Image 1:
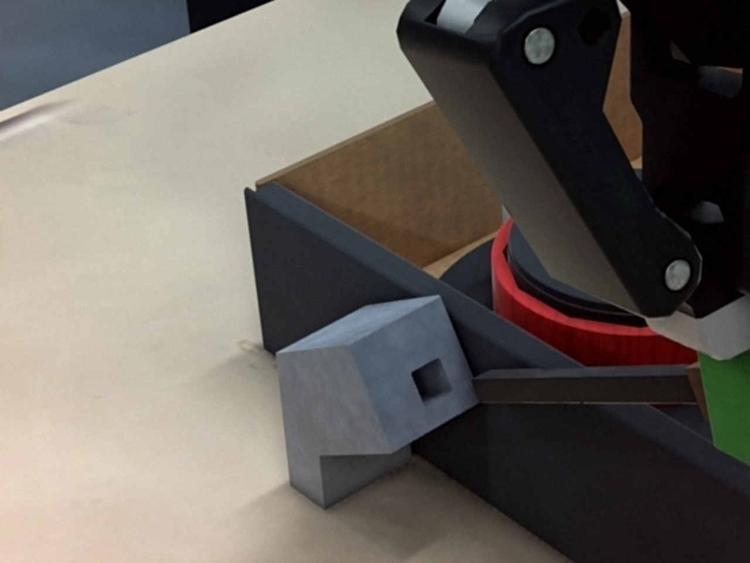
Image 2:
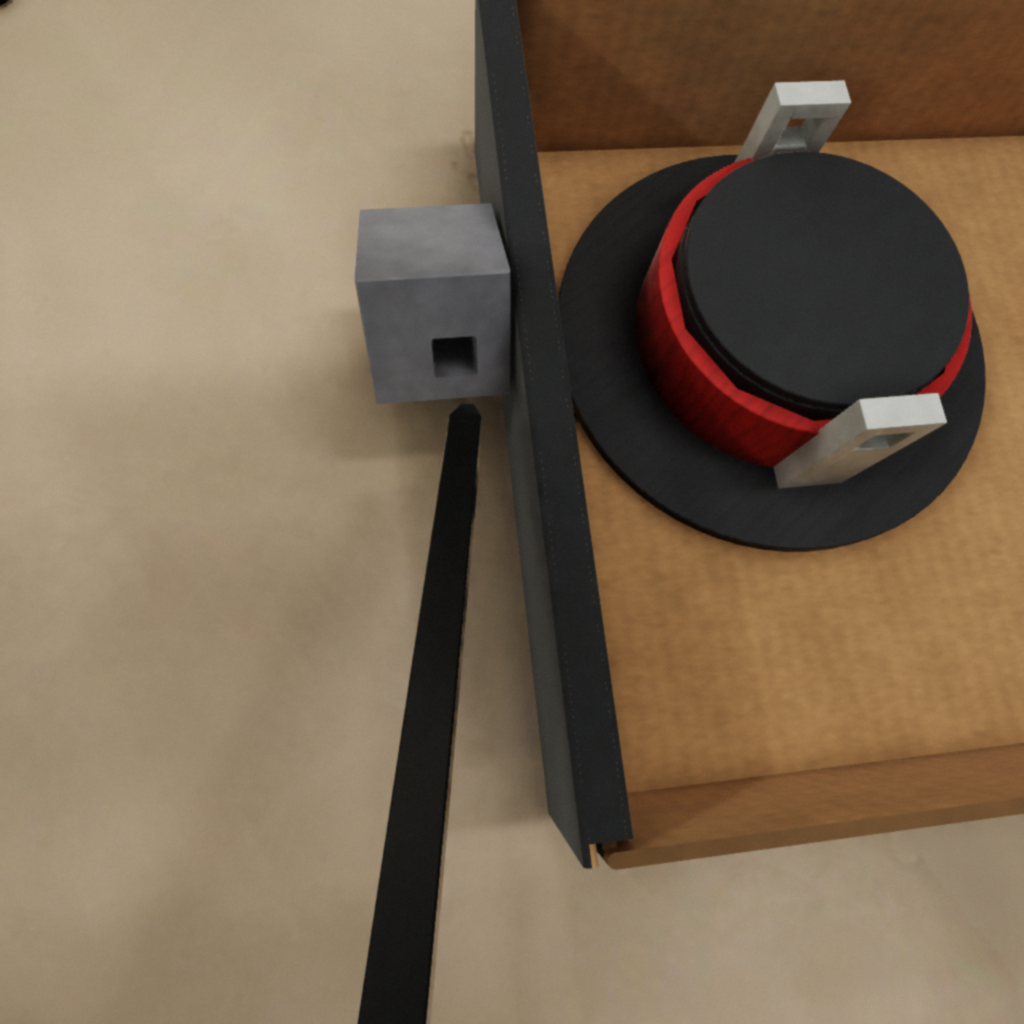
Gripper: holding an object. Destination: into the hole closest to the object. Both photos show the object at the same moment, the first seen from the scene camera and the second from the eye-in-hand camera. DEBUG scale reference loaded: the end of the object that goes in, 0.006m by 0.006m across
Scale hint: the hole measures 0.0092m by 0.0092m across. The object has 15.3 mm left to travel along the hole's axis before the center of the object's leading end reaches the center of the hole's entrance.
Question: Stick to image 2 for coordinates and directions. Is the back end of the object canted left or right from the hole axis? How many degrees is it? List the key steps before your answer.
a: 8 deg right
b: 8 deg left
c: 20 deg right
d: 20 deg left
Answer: Leading end at [467, 409]
50 mm back along its center line: [443, 611]
If it were straight, that would be at [496, 615]
The difference has a component of 51.4 px left
At about 7.05 px/mm, that's 51.4 / 7.05 = 7.3 mm
Its back end leans asin(7.3 / 50) = 8° that way, so its leading end points right
So: b
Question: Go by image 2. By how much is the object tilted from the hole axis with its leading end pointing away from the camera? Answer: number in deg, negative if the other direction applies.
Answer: 2
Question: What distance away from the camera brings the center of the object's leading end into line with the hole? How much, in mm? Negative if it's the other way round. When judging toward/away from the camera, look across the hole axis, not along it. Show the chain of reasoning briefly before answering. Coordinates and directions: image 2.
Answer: Image 2: leading end at [467, 409], hole at [455, 357]
Image 1: leading end at [474, 386], hole at [431, 382]
Let g be the gap along the axis, d the offset away from image 2's camera, and s the offset to the right in image 2
s ≈ 1.1 mm
In image 2 it looks 10.1 mm out along the axis: 0.52 g + 0.85 d - 0.01 s = 10.1
In image 1 it looks 1.8 mm across the axis (down is positive): 0.91 d - 0.42 s = 1.8
Solving: g = 15.4 mm, d = 2.5 mm
So: -2.5
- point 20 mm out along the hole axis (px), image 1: [478, 378]
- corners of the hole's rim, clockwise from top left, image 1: [410, 372], [439, 356], [453, 391], [424, 407]
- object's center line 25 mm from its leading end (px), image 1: [522, 385]
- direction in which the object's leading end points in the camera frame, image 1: [-0.39, 0.05, 0.92]
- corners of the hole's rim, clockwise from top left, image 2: [431, 339], [476, 336], [477, 374], [434, 377]
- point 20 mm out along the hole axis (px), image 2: [462, 414]
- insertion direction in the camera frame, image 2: [-0.13, -0.70, 0.71]
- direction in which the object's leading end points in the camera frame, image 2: [0.02, -0.68, 0.73]
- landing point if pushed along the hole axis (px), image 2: [461, 366]
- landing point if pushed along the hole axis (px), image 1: [439, 388]
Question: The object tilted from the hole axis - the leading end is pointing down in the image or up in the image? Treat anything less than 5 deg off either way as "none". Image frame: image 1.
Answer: none
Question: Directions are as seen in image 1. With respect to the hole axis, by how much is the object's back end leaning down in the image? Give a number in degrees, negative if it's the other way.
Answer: 1
